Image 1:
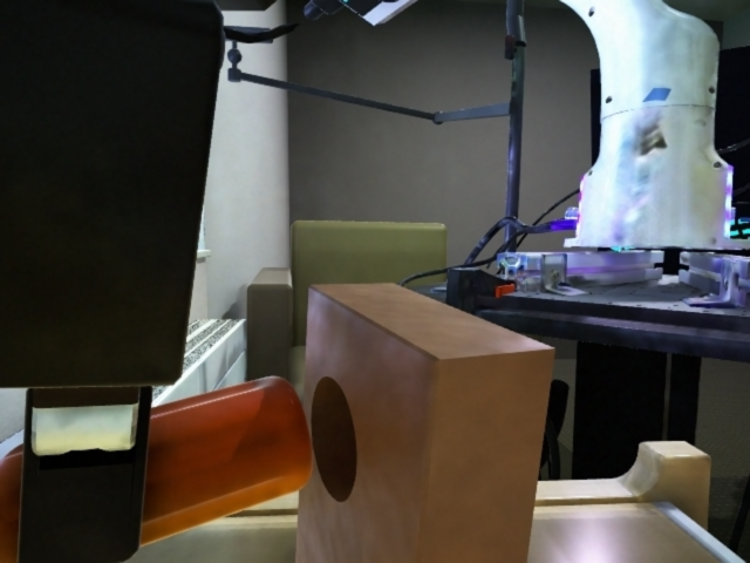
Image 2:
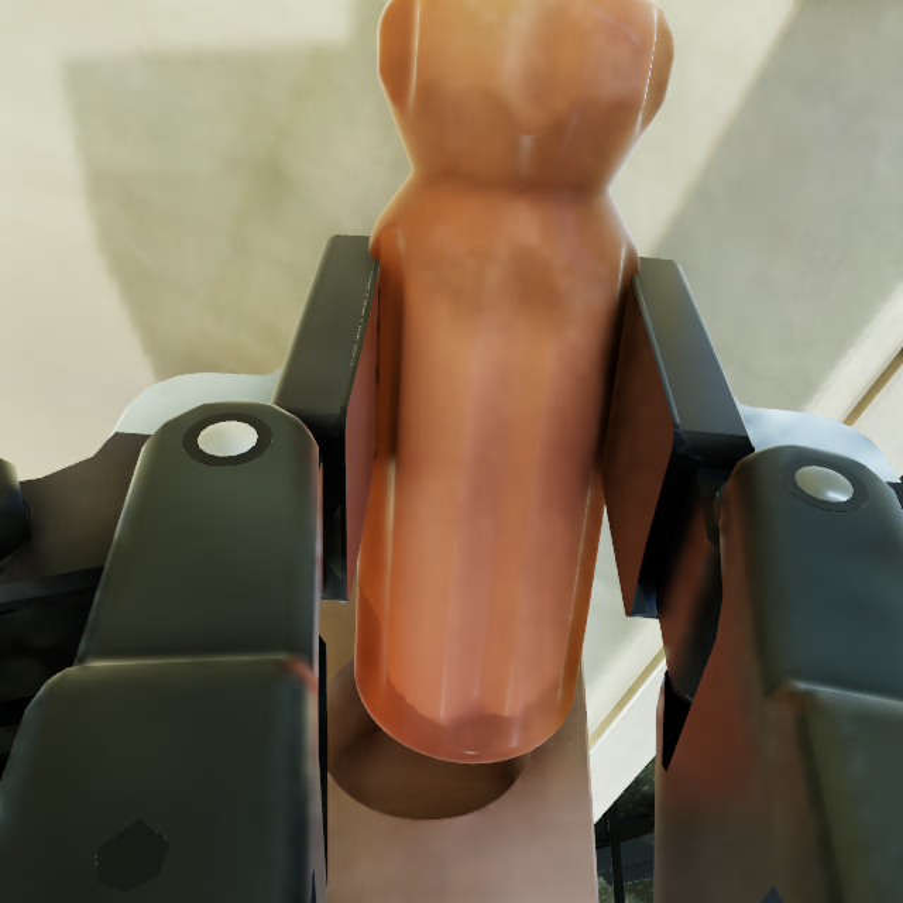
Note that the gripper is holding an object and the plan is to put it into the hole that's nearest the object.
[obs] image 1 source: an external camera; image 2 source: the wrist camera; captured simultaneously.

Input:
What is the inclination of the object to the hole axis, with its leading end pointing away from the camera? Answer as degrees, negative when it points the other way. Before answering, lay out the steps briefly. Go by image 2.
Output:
If it were straight, the object would be seen about 40° from end-on
It's seen about 50° from end-on
Its tail end leans 50 - 40 = 10° away from the camera, so its leading end points toward the camera
Answer: -10
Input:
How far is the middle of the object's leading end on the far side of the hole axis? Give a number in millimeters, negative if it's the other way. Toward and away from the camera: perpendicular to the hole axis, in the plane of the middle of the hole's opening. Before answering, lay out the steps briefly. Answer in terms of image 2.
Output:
Image 2: leading end at (462, 698), hole at (424, 718)
Image 1: leading end at (299, 426), hole at (331, 437)
Let g be the gap along the axis, d the offset away from image 2's camera, and s the offset to the right in image 2
s ≈ 5.3 mm
In image 2 it looks 2.8 mm out along the axis: 0.62 g + 0.78 d - 0.03 s = 2.8
In image 1 it looks 8.1 mm out along the axis: 0.94 g + 0.15 d + 0.32 s = 8.1
Solving: g = 7.1 mm, d = -1.9 mm
Answer: -1.9
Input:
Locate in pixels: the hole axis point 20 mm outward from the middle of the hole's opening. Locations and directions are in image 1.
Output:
(257, 449)
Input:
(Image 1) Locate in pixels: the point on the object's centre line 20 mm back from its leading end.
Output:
(224, 449)
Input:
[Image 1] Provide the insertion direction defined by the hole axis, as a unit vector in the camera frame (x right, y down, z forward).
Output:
[0.89, -0.02, 0.45]
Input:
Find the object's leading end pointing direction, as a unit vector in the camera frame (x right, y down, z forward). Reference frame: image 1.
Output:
[0.90, -0.18, 0.39]
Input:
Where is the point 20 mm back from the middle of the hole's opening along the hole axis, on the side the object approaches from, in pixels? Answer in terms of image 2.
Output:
(428, 620)
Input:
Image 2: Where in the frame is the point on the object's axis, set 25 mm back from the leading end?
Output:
(478, 543)
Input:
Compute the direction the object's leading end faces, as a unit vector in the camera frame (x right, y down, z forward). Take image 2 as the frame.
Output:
[-0.07, 0.91, 0.40]
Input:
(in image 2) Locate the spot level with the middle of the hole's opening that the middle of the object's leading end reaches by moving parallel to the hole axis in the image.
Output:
(460, 731)
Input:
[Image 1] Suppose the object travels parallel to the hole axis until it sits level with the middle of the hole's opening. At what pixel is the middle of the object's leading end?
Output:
(324, 423)
